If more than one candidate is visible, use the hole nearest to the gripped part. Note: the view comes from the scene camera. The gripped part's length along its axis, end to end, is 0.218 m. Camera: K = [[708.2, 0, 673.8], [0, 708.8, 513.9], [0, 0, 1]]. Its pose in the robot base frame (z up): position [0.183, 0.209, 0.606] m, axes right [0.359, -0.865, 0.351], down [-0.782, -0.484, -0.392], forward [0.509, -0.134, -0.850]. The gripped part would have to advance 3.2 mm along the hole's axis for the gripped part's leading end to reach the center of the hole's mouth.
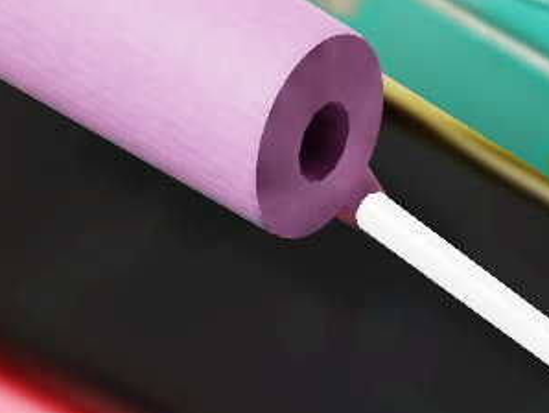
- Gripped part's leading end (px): (365, 206)
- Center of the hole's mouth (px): (325, 142)
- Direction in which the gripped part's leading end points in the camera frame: [-0.79, -0.56, -0.26]
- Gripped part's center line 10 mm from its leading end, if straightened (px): (442, 251)
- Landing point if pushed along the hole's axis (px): (339, 191)
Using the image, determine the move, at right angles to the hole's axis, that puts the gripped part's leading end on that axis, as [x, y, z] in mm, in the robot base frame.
[-1.9, 0.0, 7.9]
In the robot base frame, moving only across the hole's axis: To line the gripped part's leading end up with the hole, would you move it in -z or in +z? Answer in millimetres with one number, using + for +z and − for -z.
7.9
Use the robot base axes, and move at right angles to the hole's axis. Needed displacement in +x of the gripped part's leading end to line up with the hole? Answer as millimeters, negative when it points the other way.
-1.9
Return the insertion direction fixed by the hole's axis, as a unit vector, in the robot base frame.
[0.00, 1.00, 0.00]
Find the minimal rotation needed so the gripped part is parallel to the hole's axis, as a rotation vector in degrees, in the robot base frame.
[-9, 0, 1]
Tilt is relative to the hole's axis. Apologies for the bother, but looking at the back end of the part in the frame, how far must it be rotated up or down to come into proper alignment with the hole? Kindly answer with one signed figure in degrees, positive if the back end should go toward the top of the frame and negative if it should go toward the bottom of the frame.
+6.9°
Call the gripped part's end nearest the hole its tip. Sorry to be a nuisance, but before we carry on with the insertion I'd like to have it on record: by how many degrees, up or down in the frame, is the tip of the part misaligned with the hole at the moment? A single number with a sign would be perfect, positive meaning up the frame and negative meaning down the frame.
+6.9°
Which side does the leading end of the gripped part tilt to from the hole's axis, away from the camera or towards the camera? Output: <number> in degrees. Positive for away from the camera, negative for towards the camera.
-6.4
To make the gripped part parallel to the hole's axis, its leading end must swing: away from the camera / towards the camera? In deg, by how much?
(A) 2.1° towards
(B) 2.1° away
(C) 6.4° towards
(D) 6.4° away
D
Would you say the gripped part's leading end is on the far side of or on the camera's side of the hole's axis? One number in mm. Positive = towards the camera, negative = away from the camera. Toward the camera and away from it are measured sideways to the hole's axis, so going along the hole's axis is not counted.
-7.3
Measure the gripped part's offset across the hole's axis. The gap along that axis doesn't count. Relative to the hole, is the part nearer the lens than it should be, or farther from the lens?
Farther
